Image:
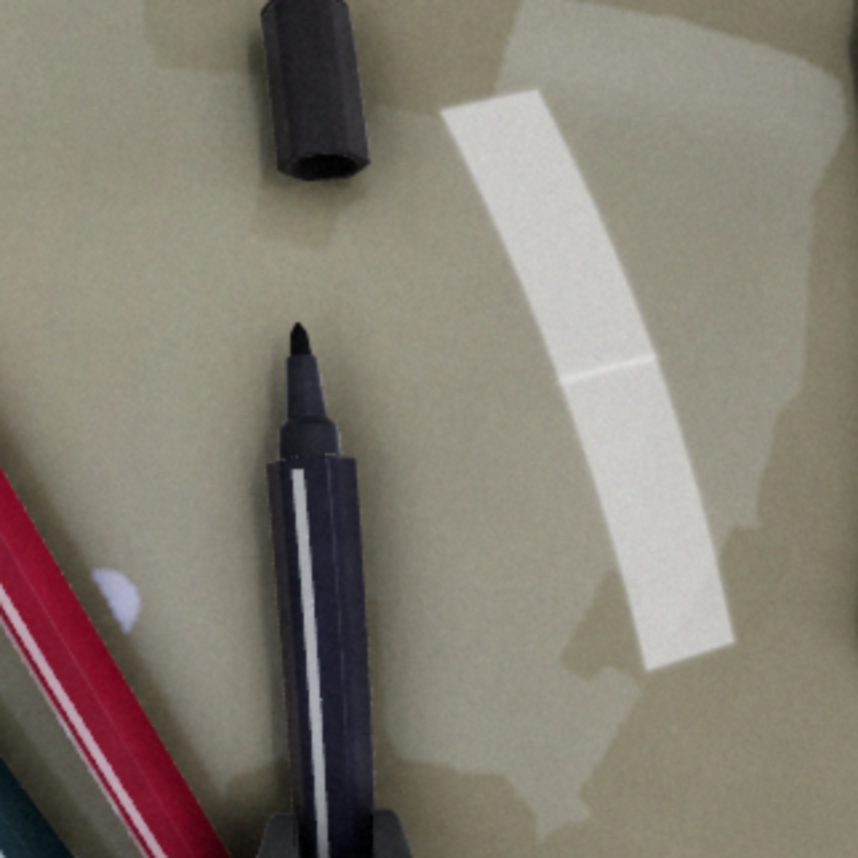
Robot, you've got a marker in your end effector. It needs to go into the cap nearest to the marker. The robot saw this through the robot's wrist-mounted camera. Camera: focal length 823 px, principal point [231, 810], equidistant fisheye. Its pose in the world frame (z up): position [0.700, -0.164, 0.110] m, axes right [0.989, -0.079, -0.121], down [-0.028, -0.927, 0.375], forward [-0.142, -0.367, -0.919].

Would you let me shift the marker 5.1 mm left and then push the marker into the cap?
No. That move goes the wrong way. Move the marker 5.1 mm right. Then slide it straight in.

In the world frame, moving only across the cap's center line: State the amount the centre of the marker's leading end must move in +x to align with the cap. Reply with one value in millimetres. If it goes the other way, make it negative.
+5.1

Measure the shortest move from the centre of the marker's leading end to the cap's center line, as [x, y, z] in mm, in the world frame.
[5.1, 0.0, -0.4]

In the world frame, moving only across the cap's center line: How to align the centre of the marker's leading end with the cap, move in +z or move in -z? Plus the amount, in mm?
0.4 mm -z

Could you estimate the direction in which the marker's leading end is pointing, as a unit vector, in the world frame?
[-0.01, 1.00, -0.02]

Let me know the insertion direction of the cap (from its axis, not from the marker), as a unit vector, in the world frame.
[0.00, 1.00, 0.00]
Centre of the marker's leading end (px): [297, 322]
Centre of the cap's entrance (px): [323, 166]
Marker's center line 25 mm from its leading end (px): [315, 518]
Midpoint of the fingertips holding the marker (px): [334, 828]
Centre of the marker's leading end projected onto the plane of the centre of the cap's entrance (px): [282, 168]
